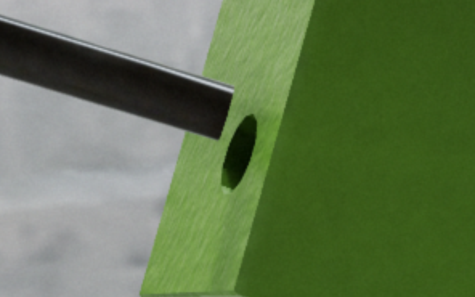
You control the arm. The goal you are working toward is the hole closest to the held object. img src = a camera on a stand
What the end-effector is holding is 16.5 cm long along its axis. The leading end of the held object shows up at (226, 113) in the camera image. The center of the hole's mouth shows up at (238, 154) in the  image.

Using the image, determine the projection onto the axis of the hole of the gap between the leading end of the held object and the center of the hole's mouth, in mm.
3 mm

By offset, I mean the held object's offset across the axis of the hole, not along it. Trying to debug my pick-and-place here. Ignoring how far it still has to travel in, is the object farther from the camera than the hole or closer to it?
Closer

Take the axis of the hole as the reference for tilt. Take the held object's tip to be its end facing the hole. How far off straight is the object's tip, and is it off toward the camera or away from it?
13°, toward the camera

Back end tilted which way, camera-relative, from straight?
Away from the camera.

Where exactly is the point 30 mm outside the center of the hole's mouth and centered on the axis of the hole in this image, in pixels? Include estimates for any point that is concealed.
(1, 70)

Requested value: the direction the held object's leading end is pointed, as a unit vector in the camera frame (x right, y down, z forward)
[0.95, 0.27, 0.18]

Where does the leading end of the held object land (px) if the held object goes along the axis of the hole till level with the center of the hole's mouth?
(252, 123)
